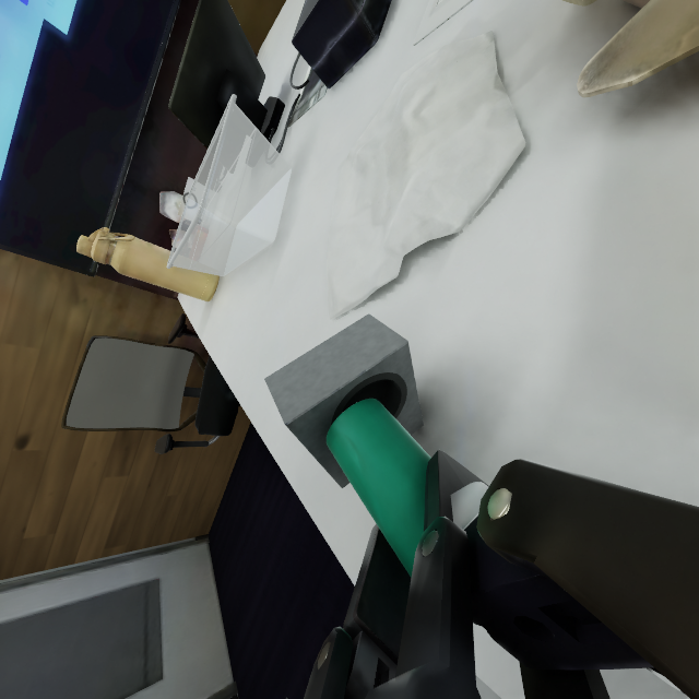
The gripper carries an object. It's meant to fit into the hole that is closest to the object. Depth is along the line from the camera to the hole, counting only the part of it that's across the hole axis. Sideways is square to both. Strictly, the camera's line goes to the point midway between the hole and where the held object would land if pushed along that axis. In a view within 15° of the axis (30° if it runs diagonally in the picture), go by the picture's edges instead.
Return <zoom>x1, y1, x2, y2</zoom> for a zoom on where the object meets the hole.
<zoom>230, 330, 440, 540</zoom>
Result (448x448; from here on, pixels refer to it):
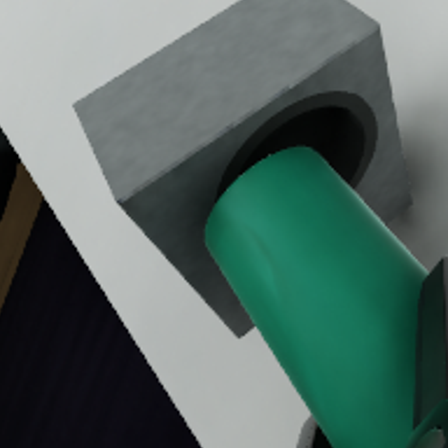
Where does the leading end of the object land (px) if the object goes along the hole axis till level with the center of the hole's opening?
(259, 192)
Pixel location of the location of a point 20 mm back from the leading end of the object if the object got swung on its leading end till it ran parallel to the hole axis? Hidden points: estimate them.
(319, 273)
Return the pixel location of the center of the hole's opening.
(302, 174)
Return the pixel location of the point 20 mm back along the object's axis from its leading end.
(324, 276)
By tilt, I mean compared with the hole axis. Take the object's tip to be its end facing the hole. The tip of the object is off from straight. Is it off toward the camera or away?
toward
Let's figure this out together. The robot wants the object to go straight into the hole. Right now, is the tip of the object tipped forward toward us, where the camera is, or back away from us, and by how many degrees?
Forward toward us, 7.7 degrees.
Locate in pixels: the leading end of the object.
(265, 199)
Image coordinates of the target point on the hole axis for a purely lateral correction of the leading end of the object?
(307, 180)
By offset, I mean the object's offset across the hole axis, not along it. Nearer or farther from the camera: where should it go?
farther
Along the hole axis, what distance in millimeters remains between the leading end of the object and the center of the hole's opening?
2.3 mm
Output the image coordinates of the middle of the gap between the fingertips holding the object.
(425, 380)
